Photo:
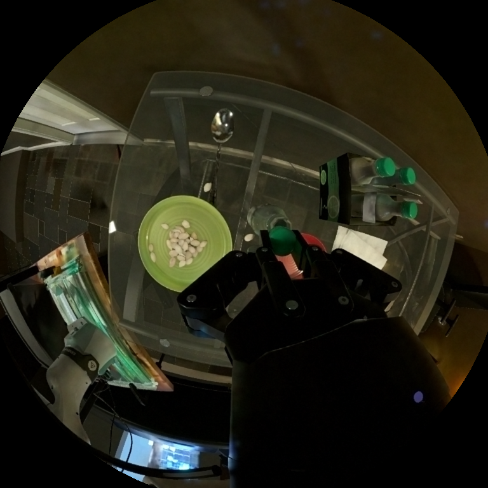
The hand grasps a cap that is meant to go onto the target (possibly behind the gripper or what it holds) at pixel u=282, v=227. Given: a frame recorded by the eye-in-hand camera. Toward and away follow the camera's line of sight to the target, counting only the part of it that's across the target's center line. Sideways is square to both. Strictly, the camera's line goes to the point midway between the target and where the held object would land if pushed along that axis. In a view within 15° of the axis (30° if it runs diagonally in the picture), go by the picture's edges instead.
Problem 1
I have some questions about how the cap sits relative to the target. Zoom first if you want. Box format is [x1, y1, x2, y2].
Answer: [240, 180, 340, 280]
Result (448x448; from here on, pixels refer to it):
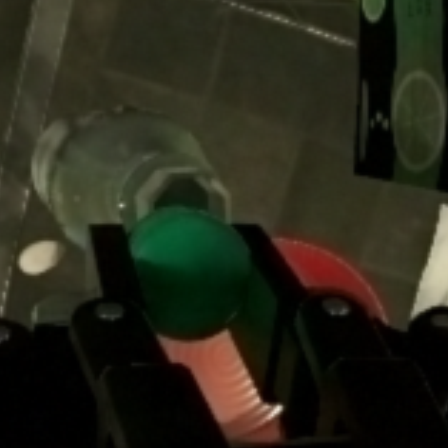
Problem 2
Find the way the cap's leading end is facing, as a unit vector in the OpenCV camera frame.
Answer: [0.01, -0.18, 0.98]
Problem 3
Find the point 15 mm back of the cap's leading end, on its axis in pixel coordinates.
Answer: (190, 278)
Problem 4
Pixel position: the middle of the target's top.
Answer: (190, 214)
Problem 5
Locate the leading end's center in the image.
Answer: (176, 265)
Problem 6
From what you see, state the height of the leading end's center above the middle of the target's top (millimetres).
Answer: 10.0 mm
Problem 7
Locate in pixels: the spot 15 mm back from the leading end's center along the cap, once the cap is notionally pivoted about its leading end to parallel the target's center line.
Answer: (195, 280)
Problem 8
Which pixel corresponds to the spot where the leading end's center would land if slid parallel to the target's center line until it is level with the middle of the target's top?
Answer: (165, 257)
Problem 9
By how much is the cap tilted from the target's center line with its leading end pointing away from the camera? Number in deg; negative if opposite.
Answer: 4
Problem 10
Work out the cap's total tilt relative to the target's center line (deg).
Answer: 4 deg
